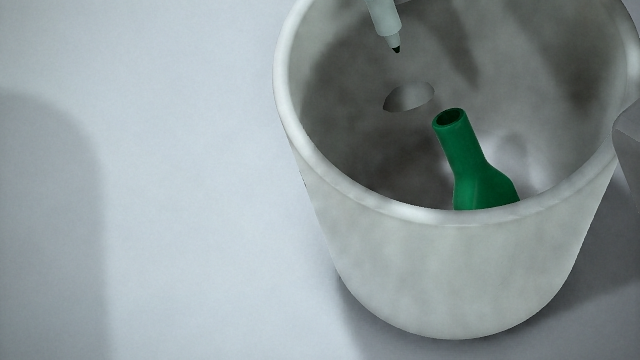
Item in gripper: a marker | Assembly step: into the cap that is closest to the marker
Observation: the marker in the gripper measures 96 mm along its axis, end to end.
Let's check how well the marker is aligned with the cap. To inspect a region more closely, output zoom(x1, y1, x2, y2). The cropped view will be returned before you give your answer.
zoom(330, 0, 600, 270)
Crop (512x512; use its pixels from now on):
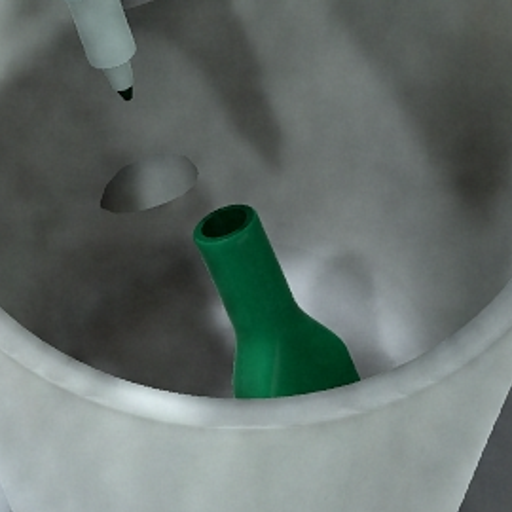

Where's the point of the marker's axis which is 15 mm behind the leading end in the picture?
(99, 17)

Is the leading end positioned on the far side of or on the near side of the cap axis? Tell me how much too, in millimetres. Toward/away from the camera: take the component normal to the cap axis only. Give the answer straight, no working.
near side, 4 mm

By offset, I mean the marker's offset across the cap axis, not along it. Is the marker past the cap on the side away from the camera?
No

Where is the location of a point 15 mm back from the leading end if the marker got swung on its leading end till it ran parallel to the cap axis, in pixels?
(89, 13)

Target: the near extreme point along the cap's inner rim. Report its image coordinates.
(228, 234)

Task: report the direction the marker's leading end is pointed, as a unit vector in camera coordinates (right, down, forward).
[0.31, 0.73, 0.61]

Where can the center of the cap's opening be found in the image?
(224, 223)

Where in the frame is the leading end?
(128, 100)

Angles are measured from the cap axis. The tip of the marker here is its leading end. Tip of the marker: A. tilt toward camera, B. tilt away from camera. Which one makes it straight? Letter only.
A

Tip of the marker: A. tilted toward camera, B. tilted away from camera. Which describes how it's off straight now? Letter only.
B

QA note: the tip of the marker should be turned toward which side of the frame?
Right

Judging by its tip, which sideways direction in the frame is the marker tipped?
Left

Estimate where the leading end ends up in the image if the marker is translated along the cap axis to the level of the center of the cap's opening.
(196, 250)

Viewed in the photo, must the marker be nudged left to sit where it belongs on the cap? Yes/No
No

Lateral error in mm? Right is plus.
-5 mm
